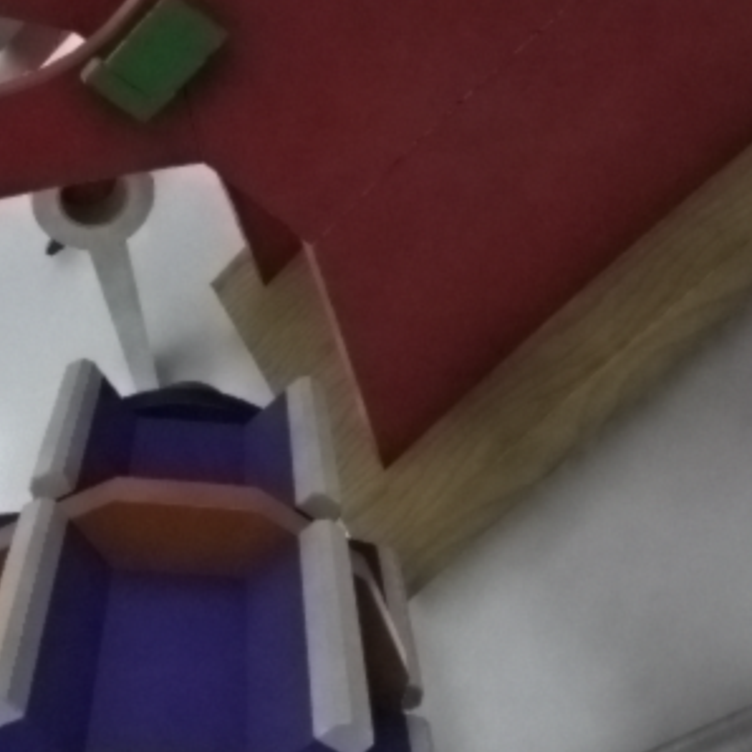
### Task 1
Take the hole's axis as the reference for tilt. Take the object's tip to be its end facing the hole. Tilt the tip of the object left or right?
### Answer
Left

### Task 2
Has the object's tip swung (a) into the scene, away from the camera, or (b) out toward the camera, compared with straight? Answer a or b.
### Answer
a

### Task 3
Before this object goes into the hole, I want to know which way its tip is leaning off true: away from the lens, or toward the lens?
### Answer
Away from the lens

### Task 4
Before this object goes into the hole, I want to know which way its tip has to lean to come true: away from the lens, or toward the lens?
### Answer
Toward the lens
